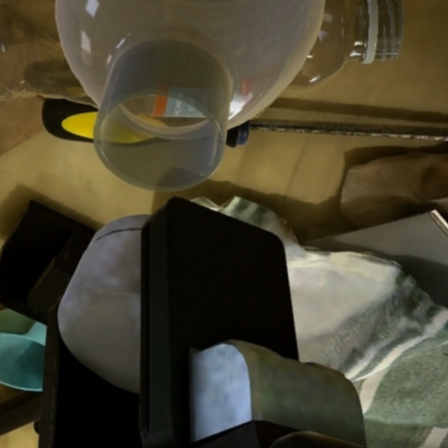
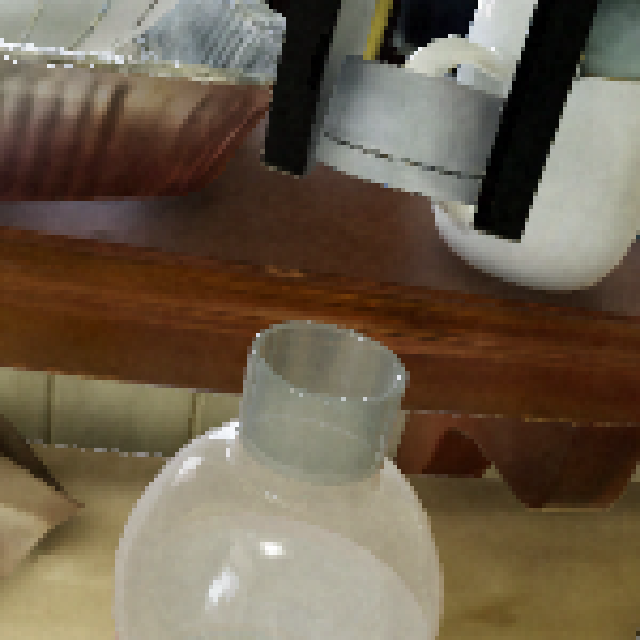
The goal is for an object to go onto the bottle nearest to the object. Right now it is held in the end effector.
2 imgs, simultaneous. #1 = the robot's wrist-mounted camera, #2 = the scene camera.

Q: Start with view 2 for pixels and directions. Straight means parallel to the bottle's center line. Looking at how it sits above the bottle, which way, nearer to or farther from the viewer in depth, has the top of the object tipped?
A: Away from the viewer

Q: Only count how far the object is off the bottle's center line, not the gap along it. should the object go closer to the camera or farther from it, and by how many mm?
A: farther from the camera, 4 mm

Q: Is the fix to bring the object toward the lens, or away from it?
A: Away from the lens, 4 mm.

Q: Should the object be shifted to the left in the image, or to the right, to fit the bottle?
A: It should be shifted to the left.

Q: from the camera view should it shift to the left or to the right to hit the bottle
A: to the left

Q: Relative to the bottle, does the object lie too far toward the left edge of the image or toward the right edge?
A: It lies too far toward the right edge.
